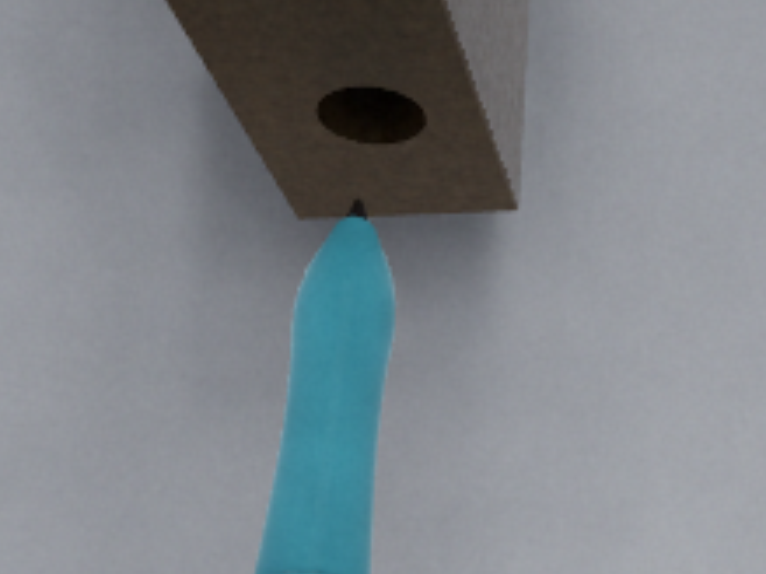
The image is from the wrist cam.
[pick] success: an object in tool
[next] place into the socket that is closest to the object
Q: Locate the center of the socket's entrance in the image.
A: (371, 116)
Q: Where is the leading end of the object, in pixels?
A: (359, 199)
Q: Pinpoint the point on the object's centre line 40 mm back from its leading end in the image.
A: (321, 505)
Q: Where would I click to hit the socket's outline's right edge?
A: (426, 122)
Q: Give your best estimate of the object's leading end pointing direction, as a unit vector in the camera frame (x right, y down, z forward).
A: [0.01, -0.71, 0.70]
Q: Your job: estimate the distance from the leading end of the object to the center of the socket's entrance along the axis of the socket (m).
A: 0.0108 m
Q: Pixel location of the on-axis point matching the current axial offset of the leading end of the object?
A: (362, 209)
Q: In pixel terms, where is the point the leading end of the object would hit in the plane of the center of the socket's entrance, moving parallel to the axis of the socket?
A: (367, 105)
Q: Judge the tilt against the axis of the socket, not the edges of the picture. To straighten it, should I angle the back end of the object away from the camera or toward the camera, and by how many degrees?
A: Away from the camera, 22.6 degrees
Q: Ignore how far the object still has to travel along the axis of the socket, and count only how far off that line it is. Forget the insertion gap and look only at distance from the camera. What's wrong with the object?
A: Too close to the camera.
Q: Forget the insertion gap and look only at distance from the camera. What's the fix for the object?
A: Move it away from the camera.
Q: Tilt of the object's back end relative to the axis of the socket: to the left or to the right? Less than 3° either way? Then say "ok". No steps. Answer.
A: ok
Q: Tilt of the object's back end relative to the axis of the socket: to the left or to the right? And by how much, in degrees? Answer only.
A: Left, 1.2°
